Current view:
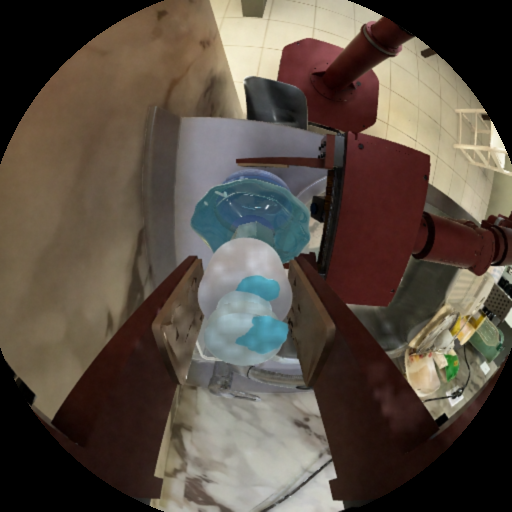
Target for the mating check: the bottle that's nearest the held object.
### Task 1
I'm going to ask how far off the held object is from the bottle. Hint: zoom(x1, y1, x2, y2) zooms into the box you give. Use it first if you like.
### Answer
zoom(100, 170, 310, 380)
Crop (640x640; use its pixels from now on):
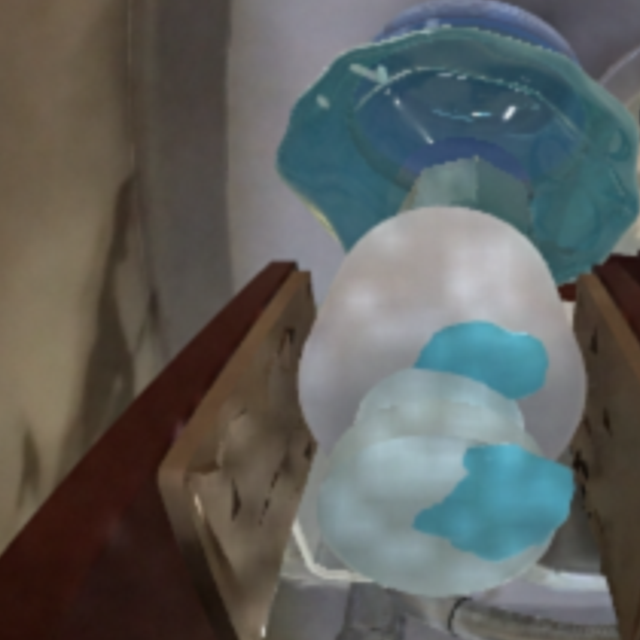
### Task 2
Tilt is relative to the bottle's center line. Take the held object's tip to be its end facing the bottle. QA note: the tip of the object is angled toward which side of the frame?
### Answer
Left
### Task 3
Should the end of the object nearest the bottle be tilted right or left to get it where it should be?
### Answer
right
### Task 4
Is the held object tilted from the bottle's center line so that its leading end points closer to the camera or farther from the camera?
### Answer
farther
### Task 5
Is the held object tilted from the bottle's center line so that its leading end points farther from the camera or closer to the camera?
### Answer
farther
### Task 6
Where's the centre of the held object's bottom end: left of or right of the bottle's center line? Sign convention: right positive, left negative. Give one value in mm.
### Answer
-2.4
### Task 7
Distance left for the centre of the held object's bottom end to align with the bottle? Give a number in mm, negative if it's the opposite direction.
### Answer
-2.4
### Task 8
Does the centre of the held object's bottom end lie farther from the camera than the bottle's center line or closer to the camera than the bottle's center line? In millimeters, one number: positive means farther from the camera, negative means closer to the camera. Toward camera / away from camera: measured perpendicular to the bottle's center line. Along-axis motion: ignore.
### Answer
0.2
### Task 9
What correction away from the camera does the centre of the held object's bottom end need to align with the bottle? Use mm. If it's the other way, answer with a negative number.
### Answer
-0.2
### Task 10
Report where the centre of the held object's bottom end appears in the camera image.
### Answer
(444, 316)
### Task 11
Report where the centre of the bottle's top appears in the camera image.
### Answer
(463, 274)
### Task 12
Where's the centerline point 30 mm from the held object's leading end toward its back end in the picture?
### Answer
(439, 463)
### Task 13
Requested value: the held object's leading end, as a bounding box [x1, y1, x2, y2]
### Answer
[331, 206, 557, 409]
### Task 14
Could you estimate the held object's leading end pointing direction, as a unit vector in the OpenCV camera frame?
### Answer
[-0.03, -0.36, 0.93]
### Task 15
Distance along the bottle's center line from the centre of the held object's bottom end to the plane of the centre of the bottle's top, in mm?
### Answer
11.9 mm
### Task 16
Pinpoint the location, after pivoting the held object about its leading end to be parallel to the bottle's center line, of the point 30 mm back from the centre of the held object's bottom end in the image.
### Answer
(428, 490)
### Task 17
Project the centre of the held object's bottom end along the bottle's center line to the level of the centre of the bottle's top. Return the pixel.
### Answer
(448, 274)
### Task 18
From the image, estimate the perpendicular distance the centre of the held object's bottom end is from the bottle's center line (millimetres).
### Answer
2.4 mm
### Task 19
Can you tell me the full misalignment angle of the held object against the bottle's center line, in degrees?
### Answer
7°
